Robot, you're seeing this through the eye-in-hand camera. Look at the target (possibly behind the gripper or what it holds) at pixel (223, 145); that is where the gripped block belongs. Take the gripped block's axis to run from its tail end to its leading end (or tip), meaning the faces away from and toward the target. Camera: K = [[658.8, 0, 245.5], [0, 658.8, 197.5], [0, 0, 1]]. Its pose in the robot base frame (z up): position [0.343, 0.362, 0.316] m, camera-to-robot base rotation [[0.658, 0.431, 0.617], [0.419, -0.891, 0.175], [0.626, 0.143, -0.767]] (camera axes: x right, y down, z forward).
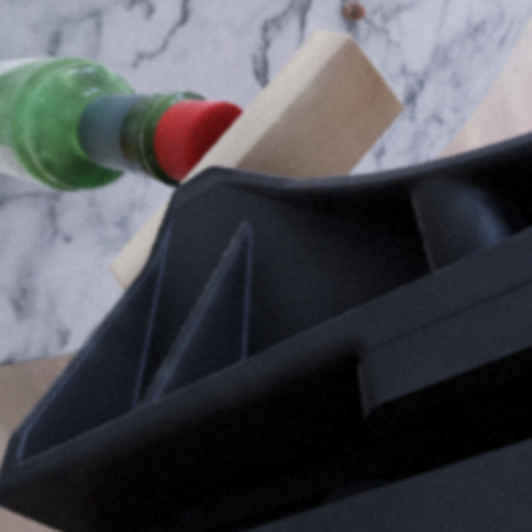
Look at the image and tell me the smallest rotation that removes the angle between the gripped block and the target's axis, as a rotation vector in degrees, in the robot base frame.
[-13, 7, 0]
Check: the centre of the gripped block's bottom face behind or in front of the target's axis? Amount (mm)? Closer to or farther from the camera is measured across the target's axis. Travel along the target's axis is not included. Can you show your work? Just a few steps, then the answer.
Leading end at [246, 177], target at [223, 145]
Gap along the axis ≈ 11.9 mm
Pushed straight on, it lands at [217, 171]
Its miss has a component of 2.0 px toward the viewer
Scale that way ≈ 3.09 px/mm
Offset = 2.0 / 3.09 = 0.6 mm
=> in front, 0.6 mm
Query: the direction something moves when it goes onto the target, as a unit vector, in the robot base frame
[0.00, 0.00, -1.00]
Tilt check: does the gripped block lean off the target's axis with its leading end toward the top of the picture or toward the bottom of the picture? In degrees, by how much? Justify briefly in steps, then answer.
Leading end at [246, 177]
10 mm back along its center line: [264, 188]
If it were straight, that would be at [272, 182]
The difference has a component of 7.2 px toward the bottom of the picture
At about 4.3 px/mm, that's 7.2 / 4.3 = 1.7 mm
Its tail end leans asin(1.7 / 10) = 10° that way, so its leading end points toward the top of the picture
=> up, 10°
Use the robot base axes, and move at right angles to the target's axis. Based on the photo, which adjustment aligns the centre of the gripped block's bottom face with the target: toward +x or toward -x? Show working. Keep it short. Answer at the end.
Move toward the bottom of the picture ≈ -6.8 mm, along [0.35, -0.94, 0.00]
Move away from the viewer ≈ 0.6 mm, along [0.94, 0.35, 0.00]
x: -6.8 × 0.35 + 0.6 × 0.94 = -1.8 mm
=> -x
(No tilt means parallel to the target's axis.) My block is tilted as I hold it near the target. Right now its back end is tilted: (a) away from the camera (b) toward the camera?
b
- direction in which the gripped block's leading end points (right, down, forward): [-0.44, -0.29, 0.85]
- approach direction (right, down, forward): [-0.63, -0.14, 0.77]
